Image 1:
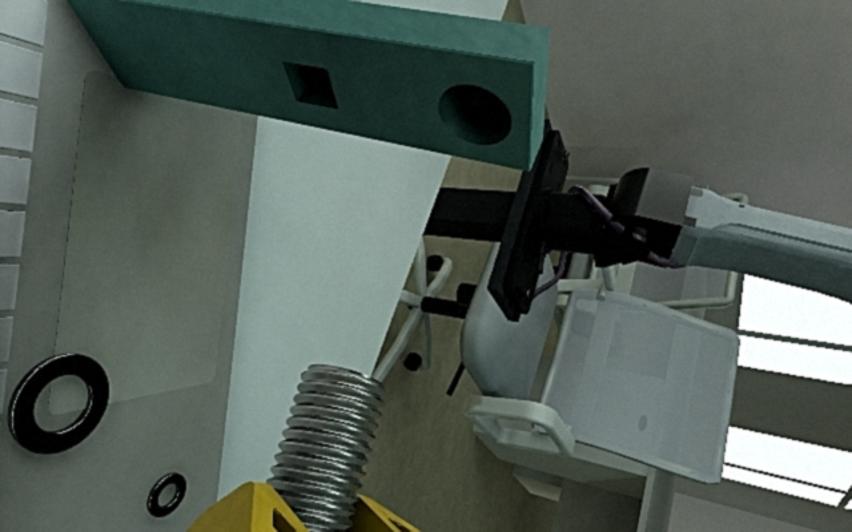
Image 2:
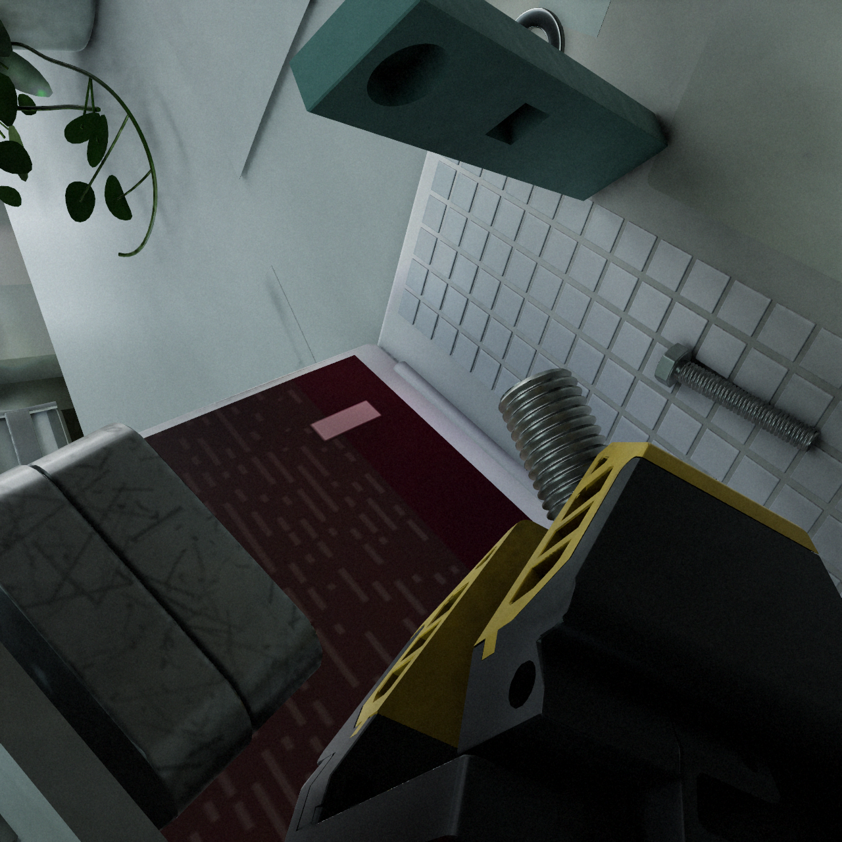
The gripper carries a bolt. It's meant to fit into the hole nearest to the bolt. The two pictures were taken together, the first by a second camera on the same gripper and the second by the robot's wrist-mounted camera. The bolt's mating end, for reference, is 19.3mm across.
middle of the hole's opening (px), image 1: [474, 116]
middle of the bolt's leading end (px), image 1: [347, 377]
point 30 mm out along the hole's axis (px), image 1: [437, 192]
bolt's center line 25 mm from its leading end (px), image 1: [313, 494]
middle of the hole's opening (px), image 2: [408, 76]
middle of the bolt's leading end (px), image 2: [532, 386]
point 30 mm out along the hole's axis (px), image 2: [449, 180]
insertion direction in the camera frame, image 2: [-0.34, -0.93, 0.15]
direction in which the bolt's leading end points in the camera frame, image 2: [-0.35, -0.88, 0.32]
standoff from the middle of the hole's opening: 85.4 mm
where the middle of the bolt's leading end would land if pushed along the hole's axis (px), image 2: [410, 75]
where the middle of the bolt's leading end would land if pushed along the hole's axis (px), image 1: [474, 117]
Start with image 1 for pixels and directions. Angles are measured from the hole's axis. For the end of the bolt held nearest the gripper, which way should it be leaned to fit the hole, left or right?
left
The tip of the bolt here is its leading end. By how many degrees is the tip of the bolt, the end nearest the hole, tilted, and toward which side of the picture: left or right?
9.6° to the left
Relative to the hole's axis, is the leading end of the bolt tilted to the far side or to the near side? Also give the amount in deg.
near side, 4.6°
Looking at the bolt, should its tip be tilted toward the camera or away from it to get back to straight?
away
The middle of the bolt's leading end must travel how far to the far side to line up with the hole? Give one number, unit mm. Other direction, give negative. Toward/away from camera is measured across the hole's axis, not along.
-0.5
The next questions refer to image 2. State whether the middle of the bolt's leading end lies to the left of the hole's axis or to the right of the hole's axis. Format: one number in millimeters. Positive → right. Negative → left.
0.5
